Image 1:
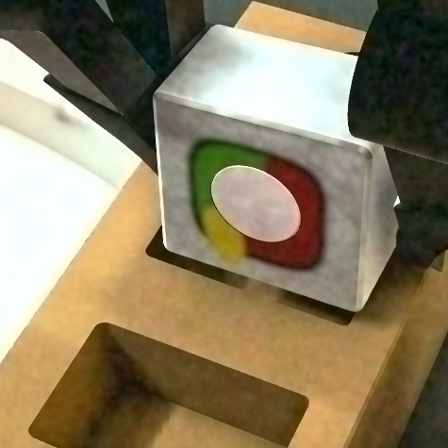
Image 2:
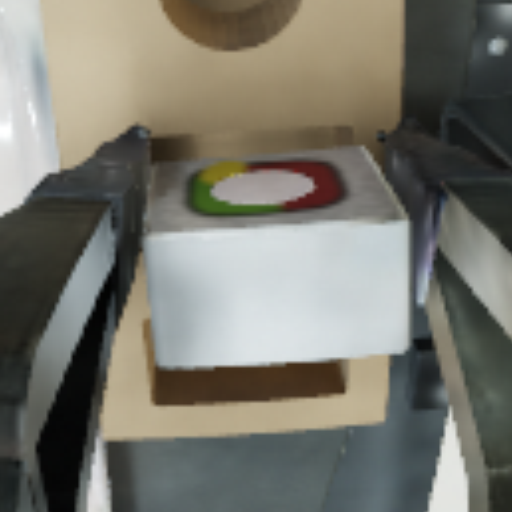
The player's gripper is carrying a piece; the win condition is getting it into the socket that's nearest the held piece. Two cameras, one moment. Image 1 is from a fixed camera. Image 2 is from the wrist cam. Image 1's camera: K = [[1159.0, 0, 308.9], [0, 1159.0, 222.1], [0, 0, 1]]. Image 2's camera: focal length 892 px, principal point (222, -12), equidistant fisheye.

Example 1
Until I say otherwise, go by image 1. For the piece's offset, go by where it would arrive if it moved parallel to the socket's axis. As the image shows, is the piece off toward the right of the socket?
Yes

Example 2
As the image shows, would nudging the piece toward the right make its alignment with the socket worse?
Yes

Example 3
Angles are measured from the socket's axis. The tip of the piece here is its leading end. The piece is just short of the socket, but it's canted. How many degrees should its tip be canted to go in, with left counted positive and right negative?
-4°

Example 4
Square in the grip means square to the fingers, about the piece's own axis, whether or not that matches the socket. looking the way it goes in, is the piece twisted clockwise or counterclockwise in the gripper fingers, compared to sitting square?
counterclockwise

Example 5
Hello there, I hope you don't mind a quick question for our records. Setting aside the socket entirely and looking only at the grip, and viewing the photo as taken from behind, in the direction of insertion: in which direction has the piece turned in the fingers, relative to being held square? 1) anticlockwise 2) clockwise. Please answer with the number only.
1

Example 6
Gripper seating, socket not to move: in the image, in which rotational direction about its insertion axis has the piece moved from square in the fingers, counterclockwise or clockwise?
Counterclockwise

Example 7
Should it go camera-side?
No.

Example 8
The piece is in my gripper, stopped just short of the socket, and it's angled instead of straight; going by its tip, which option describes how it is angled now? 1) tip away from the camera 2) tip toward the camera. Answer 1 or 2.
2

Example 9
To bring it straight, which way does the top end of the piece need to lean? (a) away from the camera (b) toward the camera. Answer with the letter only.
b

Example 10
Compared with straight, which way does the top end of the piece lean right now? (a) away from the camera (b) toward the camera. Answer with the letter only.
a
